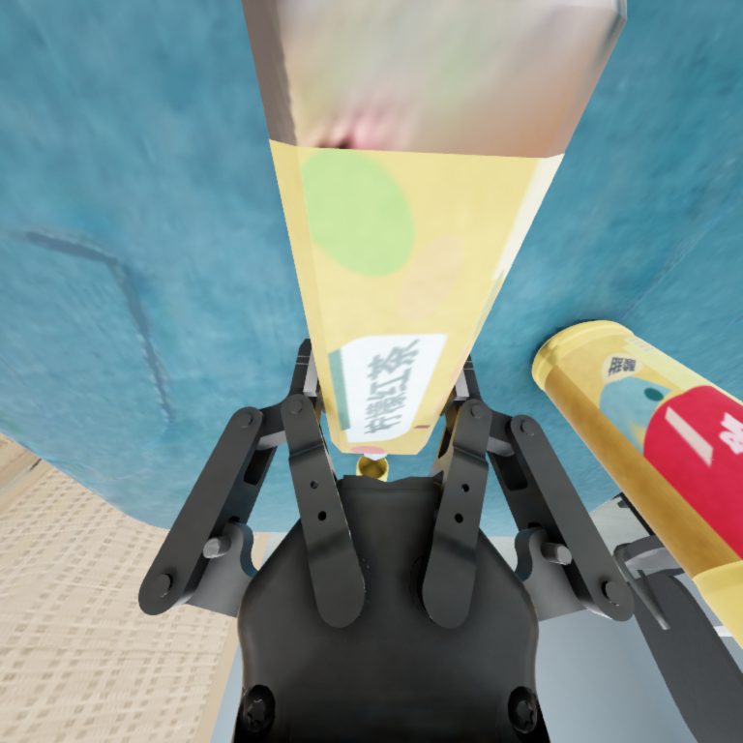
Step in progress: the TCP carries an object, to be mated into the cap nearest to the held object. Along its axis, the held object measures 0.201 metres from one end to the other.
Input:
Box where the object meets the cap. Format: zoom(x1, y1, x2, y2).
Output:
zoom(270, 350, 440, 520)
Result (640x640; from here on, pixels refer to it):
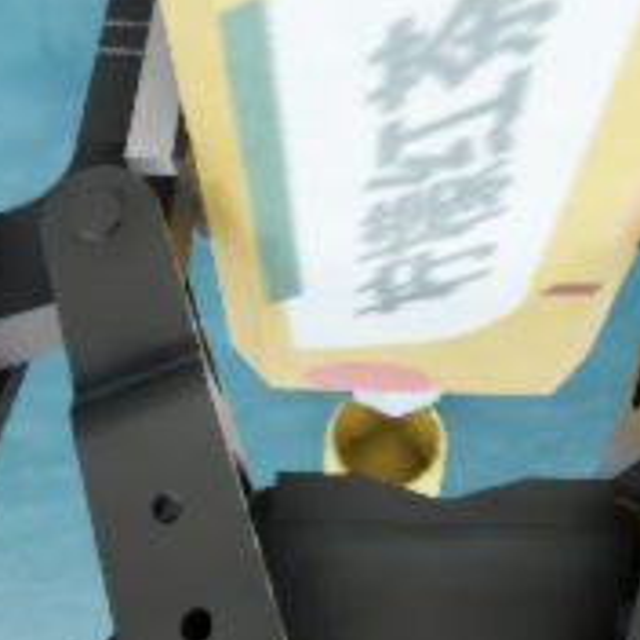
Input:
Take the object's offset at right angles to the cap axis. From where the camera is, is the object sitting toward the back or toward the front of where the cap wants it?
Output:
front
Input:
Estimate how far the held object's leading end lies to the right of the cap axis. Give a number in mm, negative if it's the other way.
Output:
0.7
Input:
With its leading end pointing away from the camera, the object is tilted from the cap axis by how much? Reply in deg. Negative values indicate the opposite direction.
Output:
11
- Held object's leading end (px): [395, 361]
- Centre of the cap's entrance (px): [386, 436]
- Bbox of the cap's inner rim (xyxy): [334, 390, 438, 486]
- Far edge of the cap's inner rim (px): [390, 389]
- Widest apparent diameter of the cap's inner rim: 105 px
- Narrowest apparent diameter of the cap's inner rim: 96 px
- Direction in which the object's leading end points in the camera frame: [-0.03, 0.65, 0.76]
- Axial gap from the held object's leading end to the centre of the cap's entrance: 35.6 mm
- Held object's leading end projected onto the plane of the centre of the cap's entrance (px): [387, 449]
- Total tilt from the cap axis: 11°
